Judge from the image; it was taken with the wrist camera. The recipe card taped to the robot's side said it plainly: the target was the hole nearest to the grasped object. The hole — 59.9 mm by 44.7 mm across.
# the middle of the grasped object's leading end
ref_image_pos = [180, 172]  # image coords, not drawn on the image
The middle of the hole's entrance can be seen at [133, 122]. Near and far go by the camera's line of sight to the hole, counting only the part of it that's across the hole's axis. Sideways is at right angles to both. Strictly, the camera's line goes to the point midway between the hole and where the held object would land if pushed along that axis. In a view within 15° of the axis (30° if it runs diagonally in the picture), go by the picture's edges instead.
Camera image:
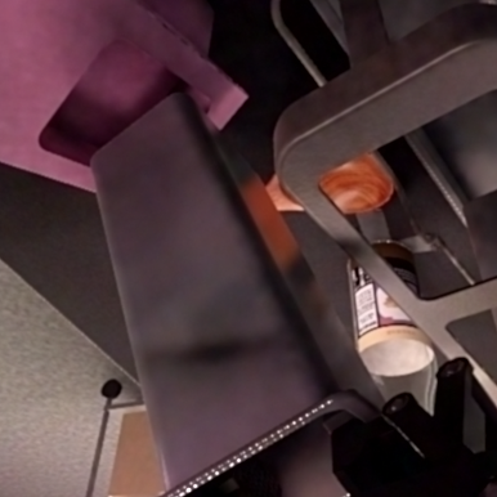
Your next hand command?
Swing the grasped object's back end 13° right and 17° farther from the camera, pivoting on its leading end. Turn it 9° counterclockwise, as seen from its back end. Move the grasped object 1 mm left and 19 mm closer to the camera. Then guide it straight in.
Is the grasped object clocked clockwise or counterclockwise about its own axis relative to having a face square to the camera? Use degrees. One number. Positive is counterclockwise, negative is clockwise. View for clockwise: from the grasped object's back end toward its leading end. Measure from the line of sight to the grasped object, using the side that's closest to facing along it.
19
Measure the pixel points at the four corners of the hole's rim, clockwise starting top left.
[115, 30], [216, 103], [146, 188], [30, 145]
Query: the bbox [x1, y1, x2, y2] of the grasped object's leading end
[82, 83, 264, 241]
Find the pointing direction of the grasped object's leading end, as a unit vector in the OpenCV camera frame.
[-0.32, -0.71, 0.63]
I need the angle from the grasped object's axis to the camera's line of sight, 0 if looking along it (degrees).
40°
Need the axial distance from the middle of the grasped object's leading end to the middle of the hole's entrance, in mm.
17 mm
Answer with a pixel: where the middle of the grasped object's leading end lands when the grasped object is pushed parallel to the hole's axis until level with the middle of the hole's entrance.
[156, 145]
